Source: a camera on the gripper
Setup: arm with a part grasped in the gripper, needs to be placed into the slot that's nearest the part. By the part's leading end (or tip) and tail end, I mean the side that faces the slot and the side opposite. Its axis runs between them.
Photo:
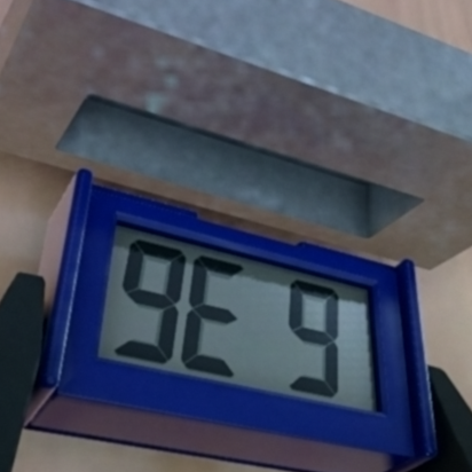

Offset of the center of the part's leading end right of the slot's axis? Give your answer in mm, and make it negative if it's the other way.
0
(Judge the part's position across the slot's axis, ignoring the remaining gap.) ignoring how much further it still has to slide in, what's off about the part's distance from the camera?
it's too far
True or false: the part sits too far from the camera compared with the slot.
True
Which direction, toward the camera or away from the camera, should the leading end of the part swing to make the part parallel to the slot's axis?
Toward
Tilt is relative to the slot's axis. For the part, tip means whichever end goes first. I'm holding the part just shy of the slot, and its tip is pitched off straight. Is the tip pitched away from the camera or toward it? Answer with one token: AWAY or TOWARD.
AWAY
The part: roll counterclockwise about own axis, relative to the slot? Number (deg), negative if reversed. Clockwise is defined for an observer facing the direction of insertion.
1
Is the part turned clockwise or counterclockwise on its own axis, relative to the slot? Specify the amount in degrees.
1 degree counterclockwise
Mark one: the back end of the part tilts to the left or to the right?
right
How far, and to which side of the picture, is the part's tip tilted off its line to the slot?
2° to the left
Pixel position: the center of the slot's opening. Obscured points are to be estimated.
(246, 175)
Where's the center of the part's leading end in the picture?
(239, 239)
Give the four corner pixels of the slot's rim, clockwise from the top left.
(88, 92), (426, 199), (368, 239), (53, 149)
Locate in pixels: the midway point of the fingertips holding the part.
(234, 344)
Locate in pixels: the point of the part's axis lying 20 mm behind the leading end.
(235, 350)
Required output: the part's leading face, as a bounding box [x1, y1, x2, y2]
[48, 164, 416, 299]
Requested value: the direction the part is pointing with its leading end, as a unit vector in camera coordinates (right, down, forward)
[-0.01, -0.77, 0.64]
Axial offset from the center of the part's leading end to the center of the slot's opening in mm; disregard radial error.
12 mm
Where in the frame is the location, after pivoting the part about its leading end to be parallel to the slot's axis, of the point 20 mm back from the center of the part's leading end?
(229, 355)
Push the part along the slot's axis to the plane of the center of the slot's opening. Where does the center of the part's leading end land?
(243, 179)
